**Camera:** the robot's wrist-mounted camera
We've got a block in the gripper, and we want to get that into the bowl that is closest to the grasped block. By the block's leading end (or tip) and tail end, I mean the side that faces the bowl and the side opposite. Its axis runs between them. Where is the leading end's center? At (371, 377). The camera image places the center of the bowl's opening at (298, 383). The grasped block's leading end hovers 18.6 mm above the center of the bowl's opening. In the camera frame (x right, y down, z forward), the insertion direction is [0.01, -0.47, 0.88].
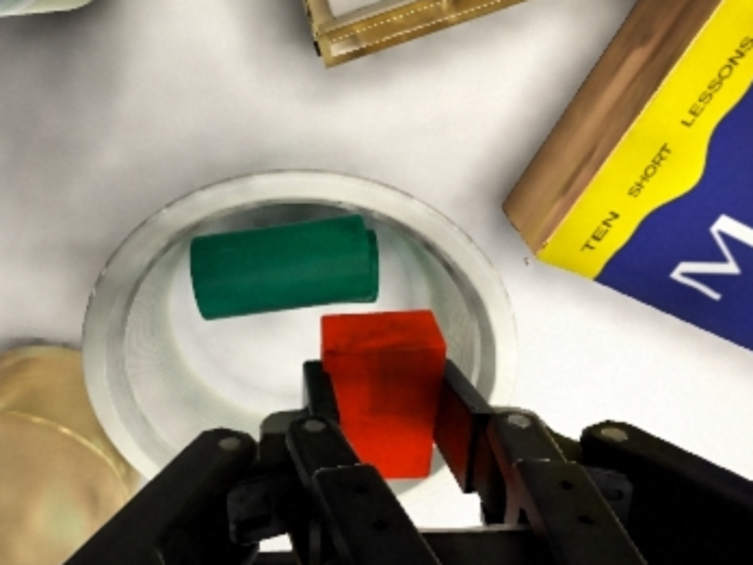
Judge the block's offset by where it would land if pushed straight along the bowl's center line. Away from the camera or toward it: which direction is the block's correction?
Away from the camera.
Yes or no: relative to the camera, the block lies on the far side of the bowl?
No
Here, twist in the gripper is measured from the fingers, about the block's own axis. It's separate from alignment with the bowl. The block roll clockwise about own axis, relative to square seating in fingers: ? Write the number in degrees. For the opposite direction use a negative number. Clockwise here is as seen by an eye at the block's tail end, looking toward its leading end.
-2
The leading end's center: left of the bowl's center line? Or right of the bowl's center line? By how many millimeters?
Right, 24.8 mm
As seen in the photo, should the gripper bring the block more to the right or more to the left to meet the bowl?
It should bring it more to the left.
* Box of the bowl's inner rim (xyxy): [105, 200, 493, 516]
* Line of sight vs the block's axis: 37 degrees
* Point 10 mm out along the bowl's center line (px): (298, 401)
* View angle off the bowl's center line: 37 degrees
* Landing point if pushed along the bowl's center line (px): (366, 344)
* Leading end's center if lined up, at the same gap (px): (298, 418)
